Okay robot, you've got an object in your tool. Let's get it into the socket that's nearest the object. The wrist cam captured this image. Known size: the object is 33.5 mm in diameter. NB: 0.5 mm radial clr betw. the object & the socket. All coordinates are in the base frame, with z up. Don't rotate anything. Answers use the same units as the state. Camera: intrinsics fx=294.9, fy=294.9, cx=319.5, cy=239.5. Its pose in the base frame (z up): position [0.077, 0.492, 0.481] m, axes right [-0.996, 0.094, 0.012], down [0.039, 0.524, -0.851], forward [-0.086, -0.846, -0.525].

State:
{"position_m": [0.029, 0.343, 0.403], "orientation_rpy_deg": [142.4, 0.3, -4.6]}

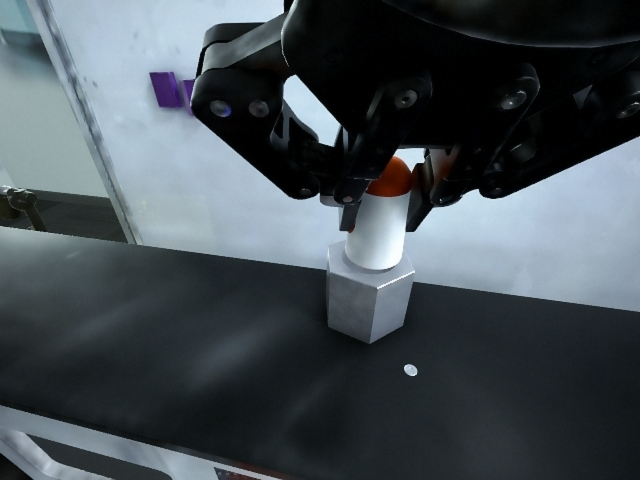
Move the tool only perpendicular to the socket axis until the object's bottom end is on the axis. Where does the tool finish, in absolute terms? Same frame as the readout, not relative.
[0.029, 0.337, 0.403]
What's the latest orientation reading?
[142.4, 0.3, -4.6]
